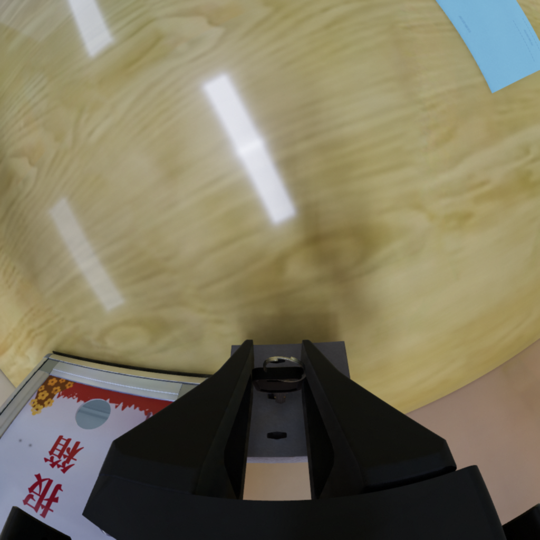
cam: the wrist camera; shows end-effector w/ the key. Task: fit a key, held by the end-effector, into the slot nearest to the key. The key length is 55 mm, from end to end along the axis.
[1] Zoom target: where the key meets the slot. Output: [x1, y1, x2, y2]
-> [240, 360, 340, 460]
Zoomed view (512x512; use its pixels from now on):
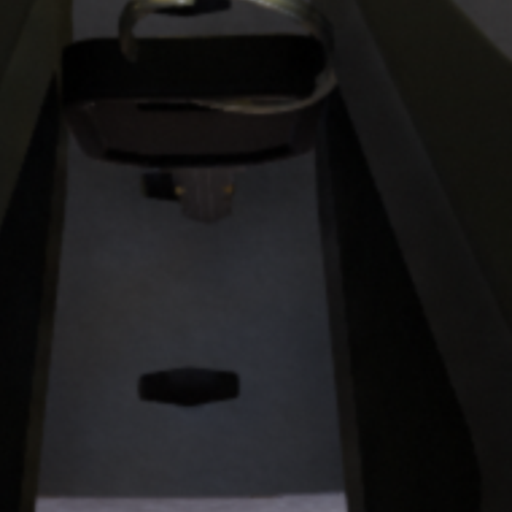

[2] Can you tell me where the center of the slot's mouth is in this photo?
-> [188, 184]

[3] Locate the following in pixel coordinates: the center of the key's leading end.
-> [207, 218]

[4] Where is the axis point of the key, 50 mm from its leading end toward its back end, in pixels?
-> [187, 31]

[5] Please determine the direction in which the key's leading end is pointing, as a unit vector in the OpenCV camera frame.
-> [0.06, 0.69, 0.72]

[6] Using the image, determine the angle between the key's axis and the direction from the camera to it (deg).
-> 15.8°

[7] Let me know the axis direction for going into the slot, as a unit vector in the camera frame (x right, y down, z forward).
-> [0.06, 0.71, 0.70]

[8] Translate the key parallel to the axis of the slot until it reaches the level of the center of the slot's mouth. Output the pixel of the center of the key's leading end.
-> [208, 223]

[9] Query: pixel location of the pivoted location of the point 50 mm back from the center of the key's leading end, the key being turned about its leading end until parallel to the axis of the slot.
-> [186, 9]

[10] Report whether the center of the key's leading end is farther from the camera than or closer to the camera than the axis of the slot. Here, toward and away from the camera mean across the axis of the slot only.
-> closer

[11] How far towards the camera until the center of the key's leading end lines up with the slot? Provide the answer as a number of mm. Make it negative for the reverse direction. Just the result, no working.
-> -4.7

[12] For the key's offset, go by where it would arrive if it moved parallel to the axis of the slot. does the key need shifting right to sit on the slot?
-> no

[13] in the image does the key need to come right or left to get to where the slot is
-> left

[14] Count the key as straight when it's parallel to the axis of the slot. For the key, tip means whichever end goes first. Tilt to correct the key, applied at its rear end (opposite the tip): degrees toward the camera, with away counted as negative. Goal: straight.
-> -2.0°

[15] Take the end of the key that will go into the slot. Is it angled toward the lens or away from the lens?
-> Away from the lens
